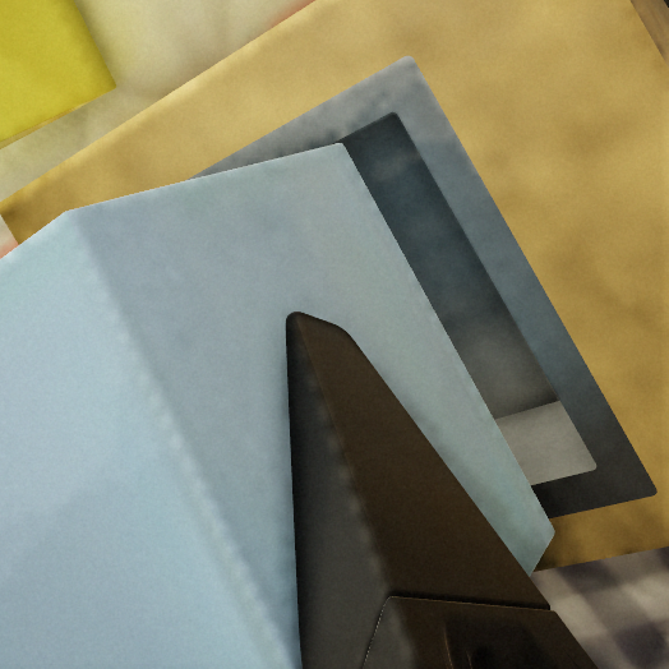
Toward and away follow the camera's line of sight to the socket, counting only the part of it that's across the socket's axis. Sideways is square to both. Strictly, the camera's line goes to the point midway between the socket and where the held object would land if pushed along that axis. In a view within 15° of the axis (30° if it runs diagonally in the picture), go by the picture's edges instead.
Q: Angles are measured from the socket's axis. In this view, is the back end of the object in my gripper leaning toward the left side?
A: Yes
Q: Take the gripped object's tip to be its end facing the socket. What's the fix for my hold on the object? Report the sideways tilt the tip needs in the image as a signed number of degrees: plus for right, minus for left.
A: -12°
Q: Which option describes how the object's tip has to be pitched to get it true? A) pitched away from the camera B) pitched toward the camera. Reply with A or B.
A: B
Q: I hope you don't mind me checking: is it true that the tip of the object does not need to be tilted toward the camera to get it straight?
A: No
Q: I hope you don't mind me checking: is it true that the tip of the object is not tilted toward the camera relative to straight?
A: Yes
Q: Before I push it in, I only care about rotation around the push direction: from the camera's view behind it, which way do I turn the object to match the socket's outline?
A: Clockwise
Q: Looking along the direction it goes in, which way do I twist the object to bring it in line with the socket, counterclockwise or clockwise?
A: Twist it 5° clockwise.
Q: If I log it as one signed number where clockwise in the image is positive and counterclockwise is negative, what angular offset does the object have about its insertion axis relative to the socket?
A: -5°
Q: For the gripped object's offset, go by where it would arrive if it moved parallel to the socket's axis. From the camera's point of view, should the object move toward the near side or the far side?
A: Toward the near side.
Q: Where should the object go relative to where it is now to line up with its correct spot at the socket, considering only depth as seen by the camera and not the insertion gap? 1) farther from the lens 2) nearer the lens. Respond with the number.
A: 2
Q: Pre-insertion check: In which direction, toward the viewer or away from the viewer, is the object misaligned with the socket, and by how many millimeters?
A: Away from the viewer, 5 mm
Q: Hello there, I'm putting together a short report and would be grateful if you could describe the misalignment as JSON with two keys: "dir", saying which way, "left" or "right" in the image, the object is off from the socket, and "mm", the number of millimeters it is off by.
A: {"dir": "left", "mm": 1}
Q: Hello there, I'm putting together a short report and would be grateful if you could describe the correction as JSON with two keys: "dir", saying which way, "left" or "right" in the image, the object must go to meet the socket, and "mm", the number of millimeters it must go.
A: {"dir": "right", "mm": 1}
